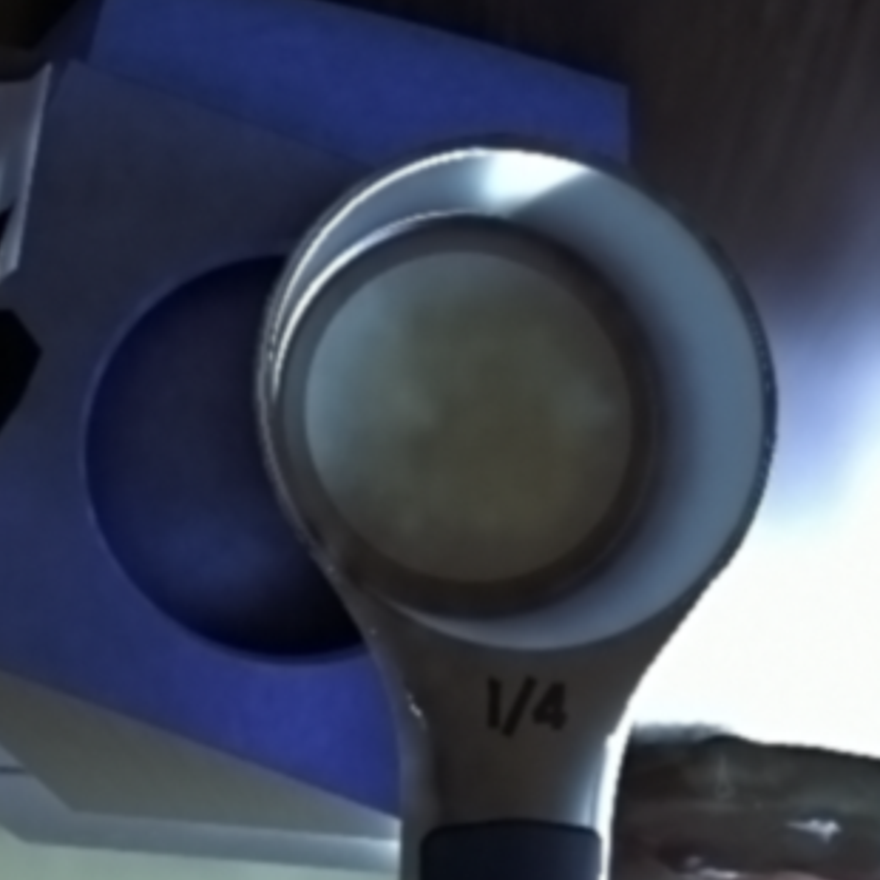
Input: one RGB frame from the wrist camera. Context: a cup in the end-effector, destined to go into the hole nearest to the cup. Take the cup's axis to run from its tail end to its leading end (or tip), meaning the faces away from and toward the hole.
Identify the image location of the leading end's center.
(471, 415)

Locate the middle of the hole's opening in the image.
(298, 451)

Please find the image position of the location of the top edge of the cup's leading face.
(470, 213)

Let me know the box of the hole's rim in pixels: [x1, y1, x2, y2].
[79, 240, 513, 664]

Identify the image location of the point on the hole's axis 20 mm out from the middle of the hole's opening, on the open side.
(312, 444)

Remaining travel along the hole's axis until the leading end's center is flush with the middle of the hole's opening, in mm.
Hard to tell from nearly end-on: probably 0 to 11 mm. A look from the side would help.

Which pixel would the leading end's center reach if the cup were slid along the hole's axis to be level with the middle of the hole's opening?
(462, 418)

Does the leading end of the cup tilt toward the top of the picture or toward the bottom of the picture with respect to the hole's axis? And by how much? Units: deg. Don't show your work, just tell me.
2.1° down

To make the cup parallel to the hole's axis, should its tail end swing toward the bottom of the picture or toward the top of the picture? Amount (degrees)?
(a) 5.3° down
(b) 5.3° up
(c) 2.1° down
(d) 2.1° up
c

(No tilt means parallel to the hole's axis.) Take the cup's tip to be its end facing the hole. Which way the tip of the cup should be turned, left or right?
It should be turned to the right.

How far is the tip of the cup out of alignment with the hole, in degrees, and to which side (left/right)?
4.0 degrees, left

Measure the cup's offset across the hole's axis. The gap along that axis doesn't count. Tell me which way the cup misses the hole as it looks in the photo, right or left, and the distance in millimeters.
Right, 21.0 millimeters

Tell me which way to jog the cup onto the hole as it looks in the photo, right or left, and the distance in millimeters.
Left, 21.0 millimeters

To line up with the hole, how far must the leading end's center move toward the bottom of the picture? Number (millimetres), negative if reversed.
+4.7
